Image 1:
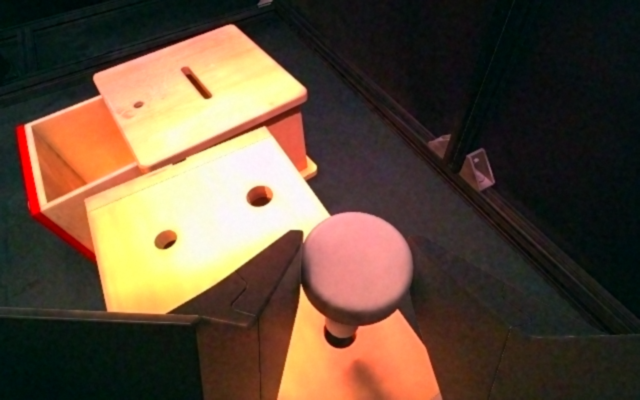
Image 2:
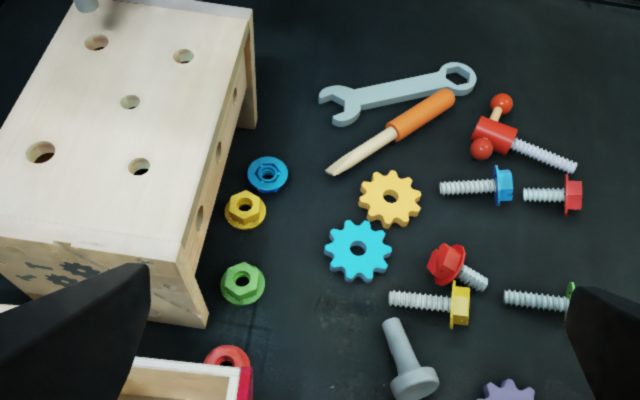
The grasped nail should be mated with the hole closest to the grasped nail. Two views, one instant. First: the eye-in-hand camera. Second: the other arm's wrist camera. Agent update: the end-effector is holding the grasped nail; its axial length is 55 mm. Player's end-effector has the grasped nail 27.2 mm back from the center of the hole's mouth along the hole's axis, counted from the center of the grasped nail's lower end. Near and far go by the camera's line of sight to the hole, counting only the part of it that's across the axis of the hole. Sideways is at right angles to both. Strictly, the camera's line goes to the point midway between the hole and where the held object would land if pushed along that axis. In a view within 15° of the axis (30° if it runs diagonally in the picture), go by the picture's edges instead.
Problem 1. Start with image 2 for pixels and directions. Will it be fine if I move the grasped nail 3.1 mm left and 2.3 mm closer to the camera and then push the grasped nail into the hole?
Not yet. Swing the grasped nail's upper end 2 degrees right and 4 degrees closer to the camera, pivoting on its lower end. Then make that move, and slide it straight in.
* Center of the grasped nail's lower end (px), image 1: (342, 320)
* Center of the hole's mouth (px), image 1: (340, 331)
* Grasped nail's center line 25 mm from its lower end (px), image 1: (347, 297)
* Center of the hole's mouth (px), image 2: (96, 42)
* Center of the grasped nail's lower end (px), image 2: (88, 6)
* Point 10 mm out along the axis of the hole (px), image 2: (92, 30)
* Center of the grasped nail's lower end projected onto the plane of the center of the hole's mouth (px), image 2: (100, 38)
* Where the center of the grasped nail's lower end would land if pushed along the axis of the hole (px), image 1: (341, 339)

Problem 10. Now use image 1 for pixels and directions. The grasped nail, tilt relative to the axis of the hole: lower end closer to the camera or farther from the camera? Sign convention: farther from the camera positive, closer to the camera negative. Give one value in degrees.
0

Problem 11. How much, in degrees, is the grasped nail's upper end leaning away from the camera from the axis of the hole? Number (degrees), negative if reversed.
0

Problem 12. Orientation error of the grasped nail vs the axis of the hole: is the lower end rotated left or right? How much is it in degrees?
4 degrees left
